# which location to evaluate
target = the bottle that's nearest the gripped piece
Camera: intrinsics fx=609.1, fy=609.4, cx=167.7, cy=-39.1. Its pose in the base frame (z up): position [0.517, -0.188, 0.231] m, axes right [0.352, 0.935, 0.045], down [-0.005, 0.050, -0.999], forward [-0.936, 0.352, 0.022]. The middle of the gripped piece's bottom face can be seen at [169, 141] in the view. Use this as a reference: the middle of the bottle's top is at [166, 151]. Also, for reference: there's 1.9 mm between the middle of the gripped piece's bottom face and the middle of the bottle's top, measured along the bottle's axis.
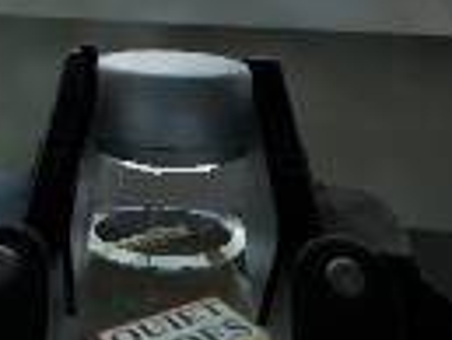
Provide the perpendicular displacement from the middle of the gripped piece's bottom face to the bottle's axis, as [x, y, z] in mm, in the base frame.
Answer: [-0.4, -0.4, 0.0]
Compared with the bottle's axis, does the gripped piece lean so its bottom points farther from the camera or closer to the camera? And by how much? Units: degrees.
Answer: Farther, 0.8°
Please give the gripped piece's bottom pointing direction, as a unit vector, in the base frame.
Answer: [-0.01, 0.00, -1.00]
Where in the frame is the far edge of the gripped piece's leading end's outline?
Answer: [170, 120]
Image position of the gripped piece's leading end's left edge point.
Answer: [89, 136]
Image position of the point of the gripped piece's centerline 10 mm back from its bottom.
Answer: [172, 84]
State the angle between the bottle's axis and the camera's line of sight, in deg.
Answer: 73.9°
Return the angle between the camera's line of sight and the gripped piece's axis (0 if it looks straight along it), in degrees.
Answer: 74.0°
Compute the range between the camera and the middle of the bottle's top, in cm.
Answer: 11.3 cm
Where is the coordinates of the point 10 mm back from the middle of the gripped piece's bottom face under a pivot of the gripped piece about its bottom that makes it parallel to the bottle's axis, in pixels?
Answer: [172, 84]
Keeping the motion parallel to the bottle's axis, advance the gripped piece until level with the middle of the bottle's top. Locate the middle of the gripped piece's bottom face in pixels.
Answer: [169, 152]
